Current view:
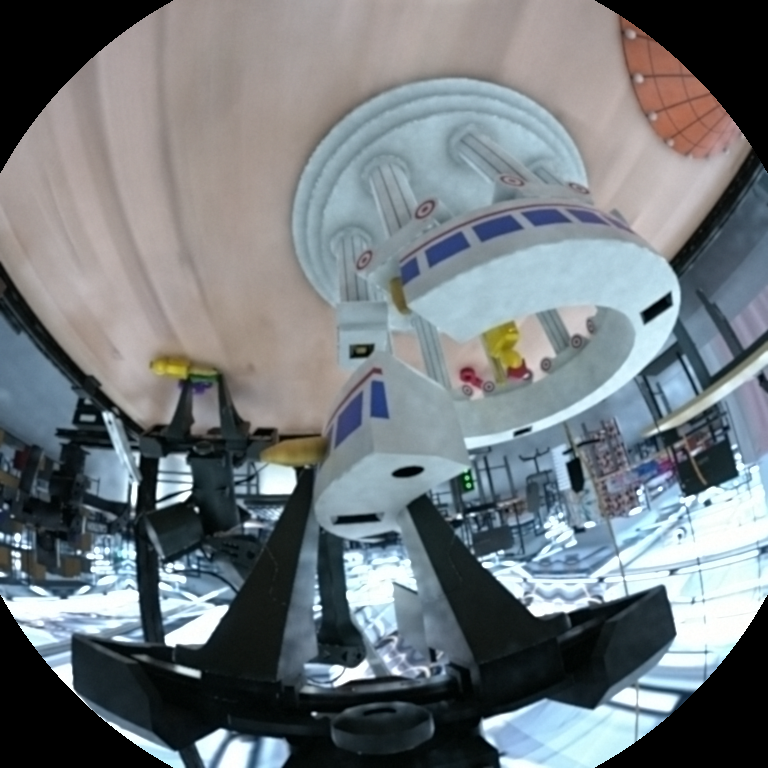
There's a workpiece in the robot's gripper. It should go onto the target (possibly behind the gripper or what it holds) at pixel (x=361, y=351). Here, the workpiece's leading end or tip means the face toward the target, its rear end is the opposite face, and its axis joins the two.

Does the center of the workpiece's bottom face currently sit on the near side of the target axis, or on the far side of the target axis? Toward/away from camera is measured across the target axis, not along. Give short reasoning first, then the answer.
Leading end at (372, 449), target at (361, 351)
Gap along the axis ≈ 48.6 mm
Pushed straight on, it lands at (361, 349)
Its miss has a component of 2.4 px to the near side
Scale that way ≈ 1.23 px/mm
Offset = 2.4 / 1.23 = 2.0 mm
Answer: Near side
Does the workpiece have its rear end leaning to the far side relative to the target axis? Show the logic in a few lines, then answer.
If it were straight, the workpiece would be seen about 73° from end-on
It's seen about 64° from end-on
Its rear end leans 73 - 64 = 9° to the near side, so its leading end points to the far side
Answer: No
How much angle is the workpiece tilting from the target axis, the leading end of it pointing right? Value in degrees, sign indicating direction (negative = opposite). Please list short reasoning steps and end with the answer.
Leading end at (372, 449)
20 mm back along its center line: (378, 497)
If it were straight, that would be at (378, 499)
The difference has a component of 0.2 px left
At about 2.7 px/mm, that's 0.2 / 2.7 = 0.1 mm
Its rear end leans asin(0.1 / 20) = 0° that way
Answer: 0
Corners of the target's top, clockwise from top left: (336, 331), (389, 328), (382, 368), (339, 371)
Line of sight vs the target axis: 55°
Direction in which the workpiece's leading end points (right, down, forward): [-0.12, -0.78, 0.62]
